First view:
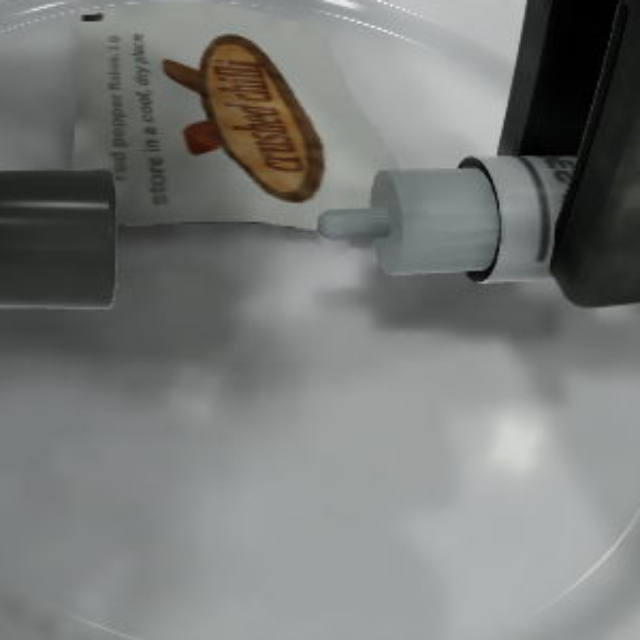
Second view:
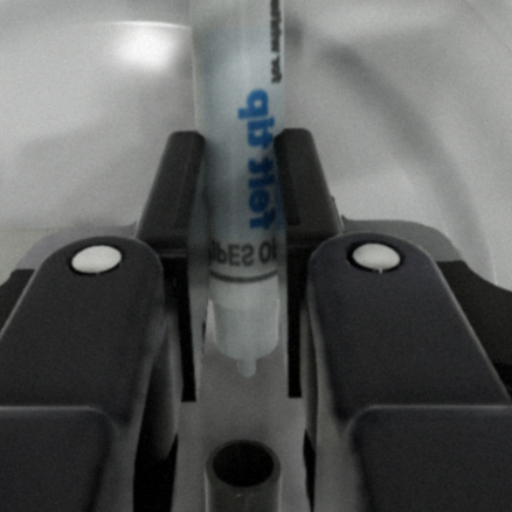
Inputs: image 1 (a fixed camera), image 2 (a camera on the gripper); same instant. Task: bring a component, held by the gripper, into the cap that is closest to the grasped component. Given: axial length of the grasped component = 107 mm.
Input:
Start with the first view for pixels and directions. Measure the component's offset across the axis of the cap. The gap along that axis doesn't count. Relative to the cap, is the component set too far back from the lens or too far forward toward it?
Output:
Too far forward toward the lens, 2.9 mm.
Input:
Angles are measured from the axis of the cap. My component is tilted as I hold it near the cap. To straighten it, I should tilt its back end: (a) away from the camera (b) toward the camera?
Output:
a
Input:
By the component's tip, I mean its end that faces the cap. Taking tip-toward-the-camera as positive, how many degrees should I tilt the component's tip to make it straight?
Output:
4 degrees
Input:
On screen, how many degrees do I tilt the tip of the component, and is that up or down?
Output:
6°, up
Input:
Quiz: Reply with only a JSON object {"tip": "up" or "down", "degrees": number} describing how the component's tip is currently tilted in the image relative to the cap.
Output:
{"tip": "down", "degrees": 6}
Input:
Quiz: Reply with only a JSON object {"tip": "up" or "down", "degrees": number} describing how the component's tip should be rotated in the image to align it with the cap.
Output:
{"tip": "up", "degrees": 6}
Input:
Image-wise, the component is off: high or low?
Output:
High
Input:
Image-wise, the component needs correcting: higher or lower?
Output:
Lower
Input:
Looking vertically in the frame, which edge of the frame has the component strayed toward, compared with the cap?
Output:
The top edge
